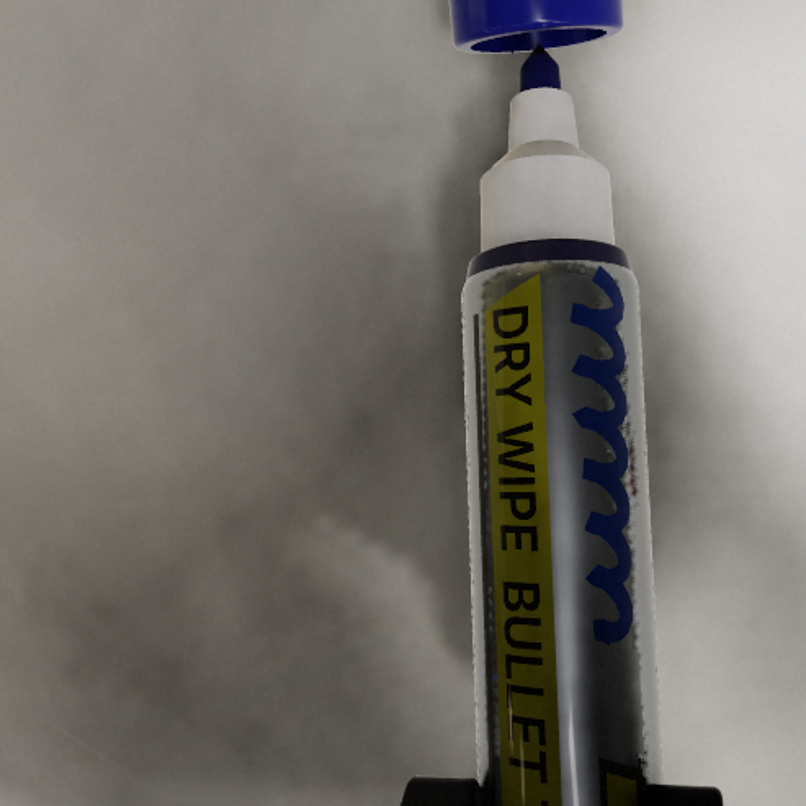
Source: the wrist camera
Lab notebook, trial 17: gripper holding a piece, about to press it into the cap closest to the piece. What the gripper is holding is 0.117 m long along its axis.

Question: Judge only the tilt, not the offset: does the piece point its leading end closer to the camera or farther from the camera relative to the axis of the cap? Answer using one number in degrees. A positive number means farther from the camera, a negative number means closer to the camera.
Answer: 23.4
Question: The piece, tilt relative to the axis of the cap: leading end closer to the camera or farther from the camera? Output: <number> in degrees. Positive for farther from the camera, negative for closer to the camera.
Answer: 23.4
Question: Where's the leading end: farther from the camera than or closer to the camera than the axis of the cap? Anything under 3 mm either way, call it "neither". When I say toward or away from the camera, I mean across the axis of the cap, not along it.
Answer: neither
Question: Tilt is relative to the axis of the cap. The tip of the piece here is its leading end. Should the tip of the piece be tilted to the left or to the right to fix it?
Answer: The tip should be tilted to the left.
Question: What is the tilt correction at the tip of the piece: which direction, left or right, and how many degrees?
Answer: Left, 1.8°
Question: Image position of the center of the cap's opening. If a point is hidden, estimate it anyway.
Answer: [538, 41]
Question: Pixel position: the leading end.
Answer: [538, 43]
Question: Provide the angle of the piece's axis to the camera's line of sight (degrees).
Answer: 59.9°
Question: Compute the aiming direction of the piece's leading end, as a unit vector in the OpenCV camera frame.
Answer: [-0.04, -1.00, 0.07]
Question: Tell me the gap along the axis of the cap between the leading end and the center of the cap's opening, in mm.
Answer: 0.2 mm
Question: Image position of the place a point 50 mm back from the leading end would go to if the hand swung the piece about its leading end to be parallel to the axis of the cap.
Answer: [569, 448]
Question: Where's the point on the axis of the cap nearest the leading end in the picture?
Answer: [538, 43]
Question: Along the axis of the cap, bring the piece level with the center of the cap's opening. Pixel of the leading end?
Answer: [538, 41]
